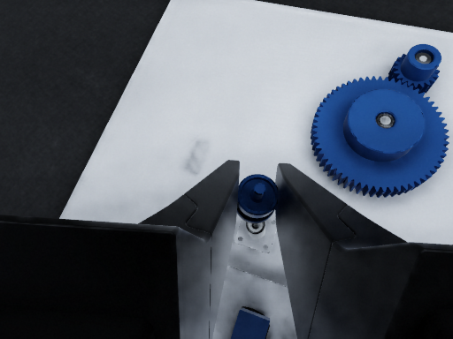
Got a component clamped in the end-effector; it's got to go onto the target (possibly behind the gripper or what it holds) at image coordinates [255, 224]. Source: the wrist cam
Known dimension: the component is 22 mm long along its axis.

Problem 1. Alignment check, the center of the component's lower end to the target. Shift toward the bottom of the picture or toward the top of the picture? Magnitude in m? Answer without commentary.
0.002 m down
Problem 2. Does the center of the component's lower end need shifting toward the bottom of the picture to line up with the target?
Yes
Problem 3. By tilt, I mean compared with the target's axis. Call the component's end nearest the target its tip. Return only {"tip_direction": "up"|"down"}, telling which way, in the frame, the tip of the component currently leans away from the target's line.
{"tip_direction": "up"}
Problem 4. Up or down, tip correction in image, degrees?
Down 3°
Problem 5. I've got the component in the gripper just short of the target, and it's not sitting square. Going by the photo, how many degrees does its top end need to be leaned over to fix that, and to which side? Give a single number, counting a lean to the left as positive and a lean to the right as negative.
6°
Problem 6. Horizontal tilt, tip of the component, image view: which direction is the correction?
Right
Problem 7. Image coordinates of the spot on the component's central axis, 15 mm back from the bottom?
(258,194)
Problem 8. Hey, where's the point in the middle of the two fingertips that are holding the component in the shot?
(255,176)
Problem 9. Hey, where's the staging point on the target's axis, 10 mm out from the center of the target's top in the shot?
(254,219)
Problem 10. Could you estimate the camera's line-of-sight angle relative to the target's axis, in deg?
11
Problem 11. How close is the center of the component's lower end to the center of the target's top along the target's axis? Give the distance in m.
Unclear from nearly end-on: about 0.019 to 0.034 m. A side view would help.
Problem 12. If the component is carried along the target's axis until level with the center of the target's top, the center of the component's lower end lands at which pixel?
(257,220)
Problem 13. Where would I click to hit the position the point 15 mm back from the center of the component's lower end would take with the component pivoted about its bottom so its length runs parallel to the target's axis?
(252,191)
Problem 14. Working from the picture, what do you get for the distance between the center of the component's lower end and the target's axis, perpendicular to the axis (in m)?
0.002
